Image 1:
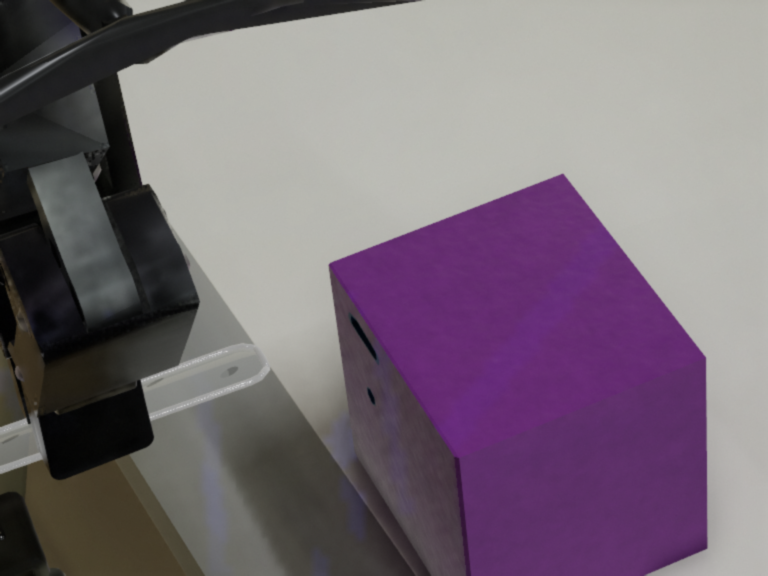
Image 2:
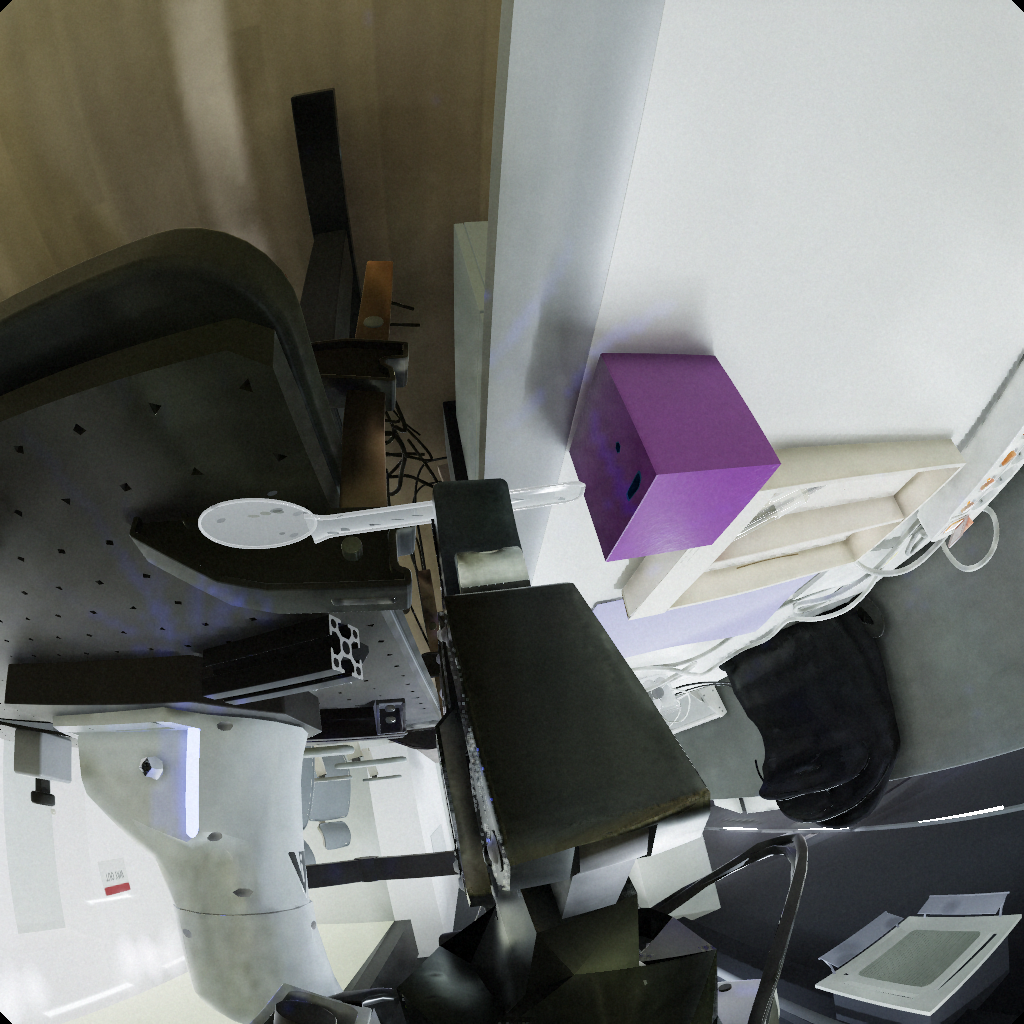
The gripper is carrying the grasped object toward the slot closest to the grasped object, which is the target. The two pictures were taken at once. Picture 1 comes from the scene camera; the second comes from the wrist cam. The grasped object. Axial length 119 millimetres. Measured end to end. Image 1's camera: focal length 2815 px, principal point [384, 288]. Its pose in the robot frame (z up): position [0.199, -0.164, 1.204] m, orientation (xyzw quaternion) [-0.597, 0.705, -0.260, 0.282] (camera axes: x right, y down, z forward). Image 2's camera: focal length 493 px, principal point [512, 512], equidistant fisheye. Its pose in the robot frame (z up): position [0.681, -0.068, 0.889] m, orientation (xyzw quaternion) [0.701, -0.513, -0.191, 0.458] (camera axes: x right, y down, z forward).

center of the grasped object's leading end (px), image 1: [264, 355]
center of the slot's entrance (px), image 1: [363, 336]
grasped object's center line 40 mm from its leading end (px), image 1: [71, 426]
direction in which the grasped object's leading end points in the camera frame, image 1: [0.91, -0.33, 0.25]
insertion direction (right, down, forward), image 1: [0.91, -0.35, 0.24]
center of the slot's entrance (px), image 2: [634, 487]
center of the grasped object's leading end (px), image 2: [583, 491]
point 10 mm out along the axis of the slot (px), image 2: [607, 490]
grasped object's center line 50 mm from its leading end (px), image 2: [423, 510]
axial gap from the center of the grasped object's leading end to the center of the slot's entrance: 20 mm
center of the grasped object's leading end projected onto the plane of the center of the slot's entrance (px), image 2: [638, 486]
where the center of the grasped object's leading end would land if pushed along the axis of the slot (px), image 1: [355, 320]

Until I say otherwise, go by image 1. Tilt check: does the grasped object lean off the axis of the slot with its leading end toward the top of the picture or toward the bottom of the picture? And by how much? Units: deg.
down, 1°
